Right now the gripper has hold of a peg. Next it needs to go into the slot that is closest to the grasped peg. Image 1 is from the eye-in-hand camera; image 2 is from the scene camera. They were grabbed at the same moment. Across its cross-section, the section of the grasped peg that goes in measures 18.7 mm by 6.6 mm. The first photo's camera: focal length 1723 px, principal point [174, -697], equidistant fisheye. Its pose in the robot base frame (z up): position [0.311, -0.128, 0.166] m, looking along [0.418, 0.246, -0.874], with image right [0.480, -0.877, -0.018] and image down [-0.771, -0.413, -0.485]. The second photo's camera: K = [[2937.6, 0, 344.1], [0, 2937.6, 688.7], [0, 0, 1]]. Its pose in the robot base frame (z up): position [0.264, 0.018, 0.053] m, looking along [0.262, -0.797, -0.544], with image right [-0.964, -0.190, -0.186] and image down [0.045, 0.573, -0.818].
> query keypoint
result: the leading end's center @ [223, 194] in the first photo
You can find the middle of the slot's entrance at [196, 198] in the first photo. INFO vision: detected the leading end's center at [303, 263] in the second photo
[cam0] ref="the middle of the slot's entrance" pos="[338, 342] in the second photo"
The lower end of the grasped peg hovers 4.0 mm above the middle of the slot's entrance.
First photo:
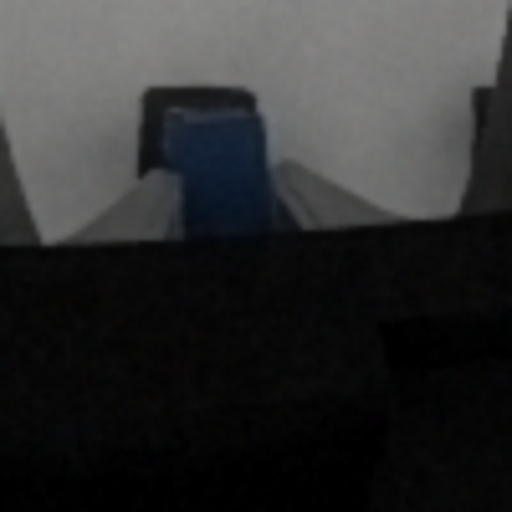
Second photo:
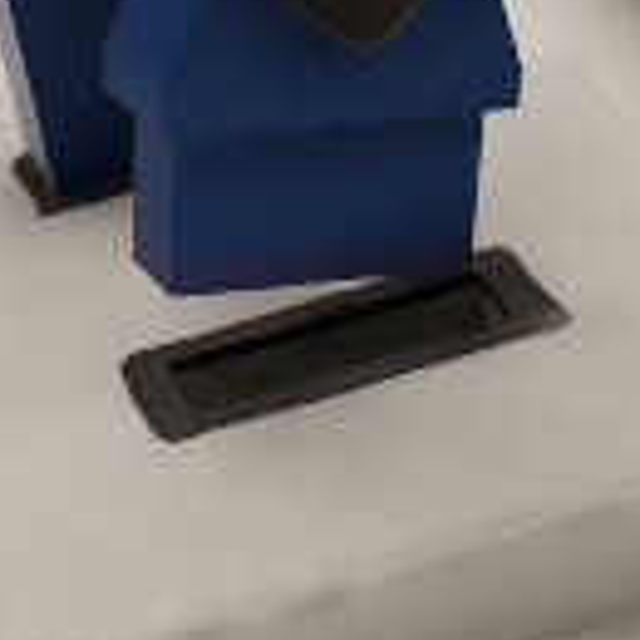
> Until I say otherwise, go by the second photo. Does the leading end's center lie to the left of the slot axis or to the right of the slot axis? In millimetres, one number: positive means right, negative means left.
-1.0
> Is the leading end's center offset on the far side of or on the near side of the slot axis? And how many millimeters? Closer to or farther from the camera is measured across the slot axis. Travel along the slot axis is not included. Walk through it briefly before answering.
Leading end at [303, 263], slot at [338, 342]
Gap along the axis ≈ 4.0 mm
Pushed straight in, it lands at [316, 325]
Its miss has a component of 20.8 px to the far side
Scale that way ≈ 7.68 px/mm
Offset = 20.8 / 7.68 = 2.7 mm
Answer: Far side, 2.7 mm
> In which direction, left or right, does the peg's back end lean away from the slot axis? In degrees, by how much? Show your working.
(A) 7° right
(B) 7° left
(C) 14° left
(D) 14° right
Leading end at [303, 263]
10 mm back along its center line: [311, 94]
If it were straight, that would be at [268, 102]
The difference has a component of 44.0 px right
At about 17.94 px/mm, that's 44.0 / 17.94 = 2.5 mm
Its back end leans asin(2.5 / 10) = 14° that way, so its leading end points left
Answer: D
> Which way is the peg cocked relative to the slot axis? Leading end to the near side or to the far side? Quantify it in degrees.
Near side, 4°
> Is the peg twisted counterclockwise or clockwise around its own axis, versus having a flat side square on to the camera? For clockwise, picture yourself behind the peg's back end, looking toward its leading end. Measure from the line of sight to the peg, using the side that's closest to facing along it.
Counterclockwise
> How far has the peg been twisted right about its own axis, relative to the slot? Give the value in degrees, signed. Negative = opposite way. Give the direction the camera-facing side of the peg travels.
8
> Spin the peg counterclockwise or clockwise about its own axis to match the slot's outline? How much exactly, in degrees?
Clockwise, 8°
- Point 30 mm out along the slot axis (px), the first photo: [194, 203]
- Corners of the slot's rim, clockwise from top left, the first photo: [162, 108], [234, 110], [229, 288], [157, 286]
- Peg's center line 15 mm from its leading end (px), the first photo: [227, 234]
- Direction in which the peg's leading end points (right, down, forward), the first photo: [0.00, 0.25, 0.97]
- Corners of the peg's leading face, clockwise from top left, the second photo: [130, 259], [425, 230], [473, 267], [171, 299]
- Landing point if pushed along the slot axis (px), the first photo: [223, 194]
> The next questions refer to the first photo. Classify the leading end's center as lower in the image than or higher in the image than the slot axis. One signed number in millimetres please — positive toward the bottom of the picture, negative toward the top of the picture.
-0.5
